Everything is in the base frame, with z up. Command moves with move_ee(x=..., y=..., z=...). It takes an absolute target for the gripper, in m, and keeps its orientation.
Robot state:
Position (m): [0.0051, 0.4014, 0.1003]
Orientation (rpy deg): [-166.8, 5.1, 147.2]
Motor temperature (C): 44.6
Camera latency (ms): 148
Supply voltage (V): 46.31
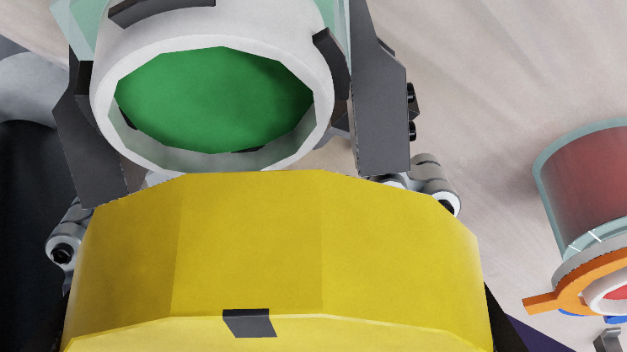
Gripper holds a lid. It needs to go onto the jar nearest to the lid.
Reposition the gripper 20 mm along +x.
move_ee(x=0.0251, y=0.4014, z=0.1003)

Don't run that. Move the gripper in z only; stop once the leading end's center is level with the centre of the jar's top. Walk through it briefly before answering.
Now at [0.0051, 0.4014, 0.1003]
Move by [0.0000, 0.0000, -0.0295]
x: 0.0051 + 0.0000 = 0.0051
y: 0.4014 + 0.0000 = 0.4014
z: 0.1003 - 0.0295 = 0.0708
Answer: move_ee(x=0.0051, y=0.4014, z=0.0708)
